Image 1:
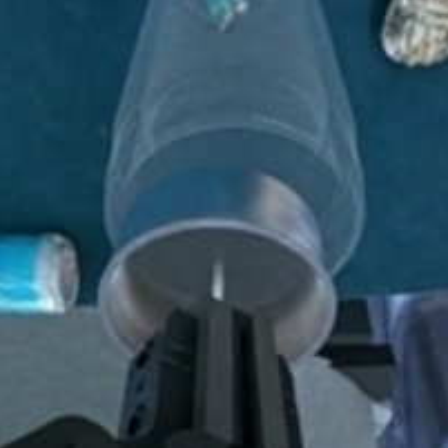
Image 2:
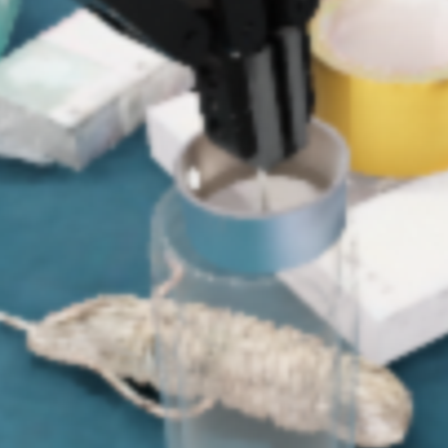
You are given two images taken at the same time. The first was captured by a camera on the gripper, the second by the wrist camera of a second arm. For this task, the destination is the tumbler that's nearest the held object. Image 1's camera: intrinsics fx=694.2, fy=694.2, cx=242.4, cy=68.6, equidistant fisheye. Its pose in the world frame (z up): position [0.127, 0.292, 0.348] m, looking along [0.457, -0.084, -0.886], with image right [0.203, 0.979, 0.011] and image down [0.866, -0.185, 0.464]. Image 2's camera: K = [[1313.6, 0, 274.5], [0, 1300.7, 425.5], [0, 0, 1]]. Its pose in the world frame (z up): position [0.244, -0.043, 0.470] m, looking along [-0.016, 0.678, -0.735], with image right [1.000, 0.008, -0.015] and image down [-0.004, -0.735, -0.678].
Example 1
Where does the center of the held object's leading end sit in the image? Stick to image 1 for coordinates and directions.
[219, 249]
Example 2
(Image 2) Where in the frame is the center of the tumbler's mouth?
[253, 219]
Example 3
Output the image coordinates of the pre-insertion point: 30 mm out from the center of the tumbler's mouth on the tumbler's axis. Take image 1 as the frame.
[235, 321]
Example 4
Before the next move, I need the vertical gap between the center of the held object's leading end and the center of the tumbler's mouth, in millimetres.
2.8 mm
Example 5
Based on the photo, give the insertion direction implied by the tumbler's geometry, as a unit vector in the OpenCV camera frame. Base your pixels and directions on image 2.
[0.02, 0.68, 0.74]
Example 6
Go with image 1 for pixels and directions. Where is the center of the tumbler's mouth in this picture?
[234, 225]
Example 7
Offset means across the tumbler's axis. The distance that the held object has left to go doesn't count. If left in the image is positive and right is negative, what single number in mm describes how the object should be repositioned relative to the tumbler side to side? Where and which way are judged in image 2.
+4.0 mm
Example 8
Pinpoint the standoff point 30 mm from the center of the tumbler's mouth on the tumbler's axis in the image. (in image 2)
[250, 135]
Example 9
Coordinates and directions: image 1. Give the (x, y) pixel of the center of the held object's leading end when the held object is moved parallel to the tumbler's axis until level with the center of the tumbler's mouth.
[219, 241]
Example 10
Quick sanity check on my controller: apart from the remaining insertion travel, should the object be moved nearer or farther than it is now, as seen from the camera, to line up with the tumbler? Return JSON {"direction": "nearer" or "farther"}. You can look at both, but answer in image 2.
{"direction": "farther"}
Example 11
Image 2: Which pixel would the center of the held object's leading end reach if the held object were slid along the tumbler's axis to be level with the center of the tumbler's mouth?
[266, 228]
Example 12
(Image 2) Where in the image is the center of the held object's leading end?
[266, 221]
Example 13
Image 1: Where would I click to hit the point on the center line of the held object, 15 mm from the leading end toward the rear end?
[217, 292]
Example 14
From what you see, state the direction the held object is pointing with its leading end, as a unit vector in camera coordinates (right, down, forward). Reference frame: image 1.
[0.00, -0.42, 0.91]
